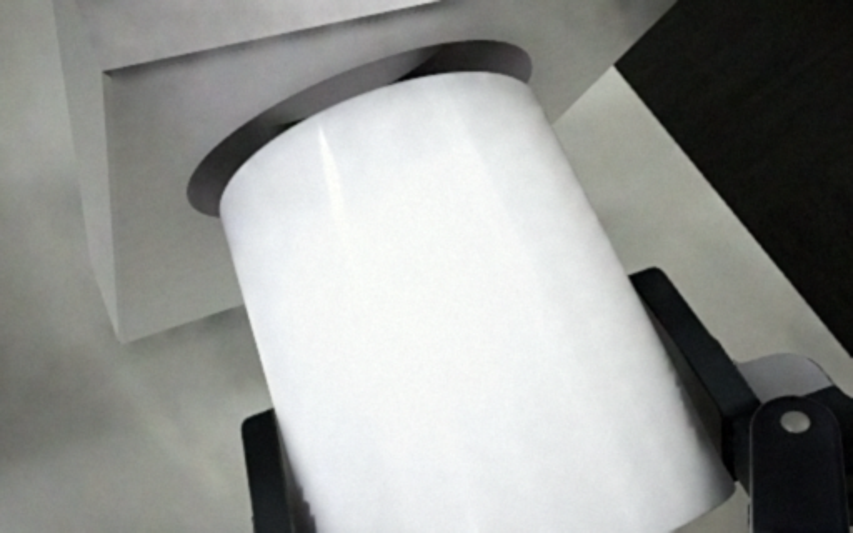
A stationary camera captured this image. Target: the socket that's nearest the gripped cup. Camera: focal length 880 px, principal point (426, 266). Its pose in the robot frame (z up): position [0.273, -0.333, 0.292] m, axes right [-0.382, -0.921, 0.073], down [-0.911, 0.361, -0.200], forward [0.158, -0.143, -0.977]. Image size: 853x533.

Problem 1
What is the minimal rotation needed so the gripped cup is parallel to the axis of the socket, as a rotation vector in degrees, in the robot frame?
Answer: [0, -5, 2]
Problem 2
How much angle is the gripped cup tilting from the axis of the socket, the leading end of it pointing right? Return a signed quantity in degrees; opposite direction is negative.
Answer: 2
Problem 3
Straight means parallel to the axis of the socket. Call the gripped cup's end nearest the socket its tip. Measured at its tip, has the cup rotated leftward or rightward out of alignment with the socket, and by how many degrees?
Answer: Rightward, 2°
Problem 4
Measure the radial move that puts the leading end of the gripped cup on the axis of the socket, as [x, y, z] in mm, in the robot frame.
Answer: [0.0, 1.7, 2.5]
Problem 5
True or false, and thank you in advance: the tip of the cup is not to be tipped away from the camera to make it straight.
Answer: True
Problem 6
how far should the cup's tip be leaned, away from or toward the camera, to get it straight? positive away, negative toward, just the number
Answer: -5°
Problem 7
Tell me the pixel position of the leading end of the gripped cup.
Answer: (381, 163)
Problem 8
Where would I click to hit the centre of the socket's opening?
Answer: (364, 140)
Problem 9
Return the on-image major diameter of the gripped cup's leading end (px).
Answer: 338
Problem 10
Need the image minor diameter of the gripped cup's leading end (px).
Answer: 128
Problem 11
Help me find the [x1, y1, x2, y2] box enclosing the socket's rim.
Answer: [187, 40, 532, 218]
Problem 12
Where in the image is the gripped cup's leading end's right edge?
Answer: (537, 103)
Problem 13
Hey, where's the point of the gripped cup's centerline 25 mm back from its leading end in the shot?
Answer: (426, 278)
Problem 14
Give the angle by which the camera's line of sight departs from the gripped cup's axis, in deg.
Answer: 68
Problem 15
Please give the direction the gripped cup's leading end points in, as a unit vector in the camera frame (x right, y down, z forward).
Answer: [-0.35, -0.90, 0.25]
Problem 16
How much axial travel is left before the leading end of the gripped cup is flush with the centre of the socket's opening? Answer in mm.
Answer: 5 mm
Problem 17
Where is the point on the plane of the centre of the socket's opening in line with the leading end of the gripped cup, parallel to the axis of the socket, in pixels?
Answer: (372, 141)
